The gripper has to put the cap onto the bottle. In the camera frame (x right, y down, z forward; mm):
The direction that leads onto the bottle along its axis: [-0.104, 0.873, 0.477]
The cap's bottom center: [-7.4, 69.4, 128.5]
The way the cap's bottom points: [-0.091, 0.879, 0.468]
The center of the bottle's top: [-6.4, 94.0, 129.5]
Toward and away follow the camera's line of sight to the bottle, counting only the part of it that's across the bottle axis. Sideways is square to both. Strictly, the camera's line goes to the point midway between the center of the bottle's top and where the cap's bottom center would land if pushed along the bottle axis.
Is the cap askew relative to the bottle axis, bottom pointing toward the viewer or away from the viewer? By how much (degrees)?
1° toward
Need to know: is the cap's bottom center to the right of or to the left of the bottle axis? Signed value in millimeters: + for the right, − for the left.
-4.2
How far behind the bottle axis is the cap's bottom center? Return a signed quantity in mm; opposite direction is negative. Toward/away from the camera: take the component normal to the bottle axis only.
10.6
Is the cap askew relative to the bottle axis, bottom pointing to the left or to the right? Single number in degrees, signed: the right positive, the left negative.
1
